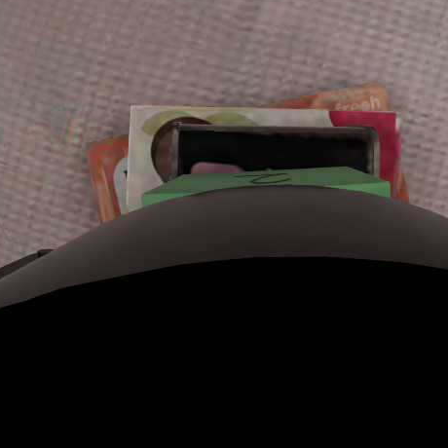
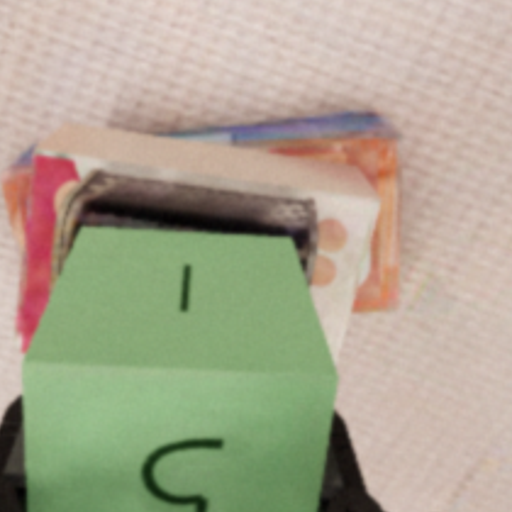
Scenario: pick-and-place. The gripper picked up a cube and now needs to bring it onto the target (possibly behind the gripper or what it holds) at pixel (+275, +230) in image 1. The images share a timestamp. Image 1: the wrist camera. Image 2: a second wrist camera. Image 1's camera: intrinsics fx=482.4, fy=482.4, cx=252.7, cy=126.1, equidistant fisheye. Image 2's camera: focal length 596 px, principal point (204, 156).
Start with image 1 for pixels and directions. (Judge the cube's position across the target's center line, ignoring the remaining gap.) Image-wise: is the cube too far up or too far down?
Too far down
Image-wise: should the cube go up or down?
Up
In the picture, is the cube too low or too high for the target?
It's too low in the picture.
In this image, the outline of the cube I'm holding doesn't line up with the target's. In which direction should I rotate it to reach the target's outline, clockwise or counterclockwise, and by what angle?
Clockwise, 4°.
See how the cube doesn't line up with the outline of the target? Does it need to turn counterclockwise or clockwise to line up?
clockwise
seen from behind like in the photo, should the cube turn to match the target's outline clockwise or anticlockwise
clockwise
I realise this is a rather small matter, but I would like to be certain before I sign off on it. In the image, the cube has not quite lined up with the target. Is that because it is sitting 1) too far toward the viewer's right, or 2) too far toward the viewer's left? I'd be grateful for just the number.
2
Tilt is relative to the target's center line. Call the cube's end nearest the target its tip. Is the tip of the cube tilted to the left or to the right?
The tip is tilted to the right.
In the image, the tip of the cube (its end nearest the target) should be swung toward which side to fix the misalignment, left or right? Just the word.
left
